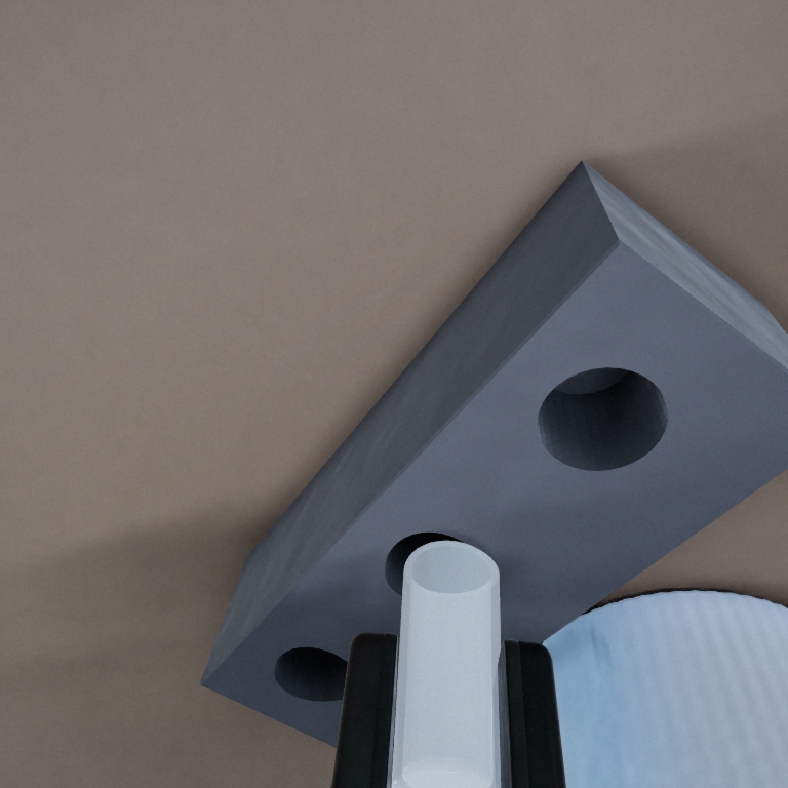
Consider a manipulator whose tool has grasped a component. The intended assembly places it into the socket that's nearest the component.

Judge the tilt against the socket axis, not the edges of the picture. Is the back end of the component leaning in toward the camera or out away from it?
away
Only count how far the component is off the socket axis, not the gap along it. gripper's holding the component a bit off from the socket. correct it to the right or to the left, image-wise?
to the left
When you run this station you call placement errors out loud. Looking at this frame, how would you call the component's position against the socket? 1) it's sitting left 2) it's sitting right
2
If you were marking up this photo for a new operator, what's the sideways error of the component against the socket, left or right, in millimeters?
Right, 2.6 mm
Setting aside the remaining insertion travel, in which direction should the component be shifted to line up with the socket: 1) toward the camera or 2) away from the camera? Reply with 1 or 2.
2
